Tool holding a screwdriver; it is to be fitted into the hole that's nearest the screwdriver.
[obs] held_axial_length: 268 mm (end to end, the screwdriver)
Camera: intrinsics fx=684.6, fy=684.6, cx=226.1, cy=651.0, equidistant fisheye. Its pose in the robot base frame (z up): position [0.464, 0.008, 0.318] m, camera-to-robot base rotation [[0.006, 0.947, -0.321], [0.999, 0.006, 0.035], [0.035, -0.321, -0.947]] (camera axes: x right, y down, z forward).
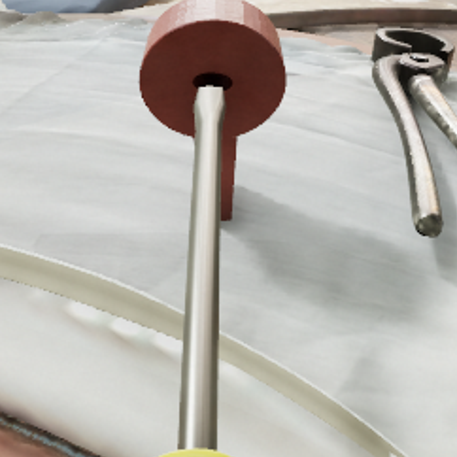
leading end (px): x=210, y=87
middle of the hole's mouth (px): x=212, y=82
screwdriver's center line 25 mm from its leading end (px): x=209, y=122
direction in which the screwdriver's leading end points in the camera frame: [0.00, -0.96, 0.28]
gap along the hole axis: 17.8 mm
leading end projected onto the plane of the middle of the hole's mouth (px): x=211, y=68
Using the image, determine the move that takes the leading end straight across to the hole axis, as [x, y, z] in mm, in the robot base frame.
[0.0, 0.6, -5.7]
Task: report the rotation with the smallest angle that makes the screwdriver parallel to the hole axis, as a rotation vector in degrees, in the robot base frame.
[0, -2, 0]
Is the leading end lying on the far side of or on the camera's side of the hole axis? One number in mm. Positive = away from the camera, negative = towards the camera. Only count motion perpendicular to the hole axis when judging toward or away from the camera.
-5.7
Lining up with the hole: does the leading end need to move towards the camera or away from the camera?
away
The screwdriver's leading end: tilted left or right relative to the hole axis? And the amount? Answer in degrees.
0 degrees
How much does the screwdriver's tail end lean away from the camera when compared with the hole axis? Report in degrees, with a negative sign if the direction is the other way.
2
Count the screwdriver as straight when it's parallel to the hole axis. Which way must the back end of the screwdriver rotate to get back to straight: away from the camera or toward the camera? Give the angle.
Toward the camera, 2°
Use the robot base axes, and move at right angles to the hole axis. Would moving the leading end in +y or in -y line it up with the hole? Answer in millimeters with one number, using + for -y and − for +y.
-0.6
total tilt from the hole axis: 2 degrees
